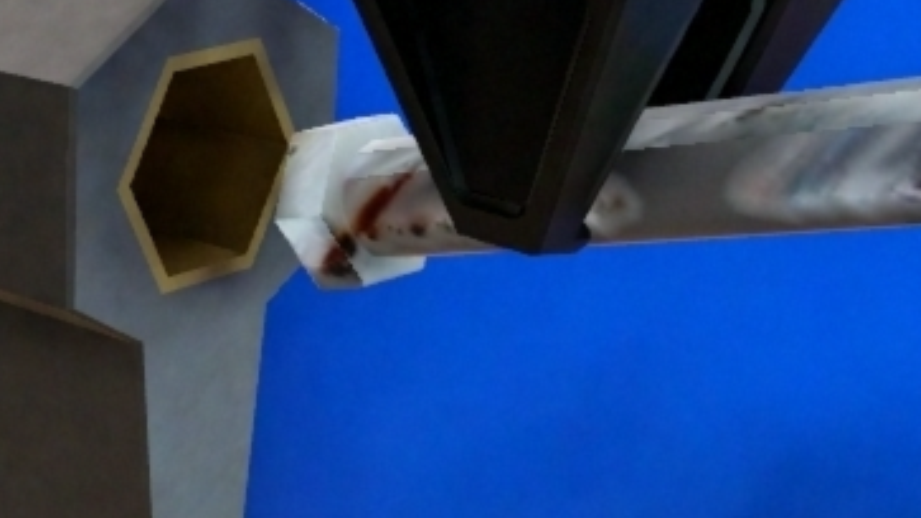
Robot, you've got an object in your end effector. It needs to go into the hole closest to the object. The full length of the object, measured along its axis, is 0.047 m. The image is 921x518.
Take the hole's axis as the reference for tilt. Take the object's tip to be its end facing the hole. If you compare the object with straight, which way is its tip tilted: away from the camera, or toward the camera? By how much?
Away from the camera, 6.7 degrees
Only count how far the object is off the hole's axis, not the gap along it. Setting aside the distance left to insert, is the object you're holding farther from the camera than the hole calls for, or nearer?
Farther
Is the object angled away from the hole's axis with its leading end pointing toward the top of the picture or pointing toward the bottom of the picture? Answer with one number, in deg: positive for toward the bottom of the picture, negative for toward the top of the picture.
+14.4
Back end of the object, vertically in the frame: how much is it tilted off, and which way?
14.4°, up
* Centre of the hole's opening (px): (210, 165)
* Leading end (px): (332, 204)
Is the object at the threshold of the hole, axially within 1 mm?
No
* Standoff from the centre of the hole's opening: 8.1 mm
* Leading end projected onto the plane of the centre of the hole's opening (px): (234, 180)
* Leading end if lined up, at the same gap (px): (308, 188)
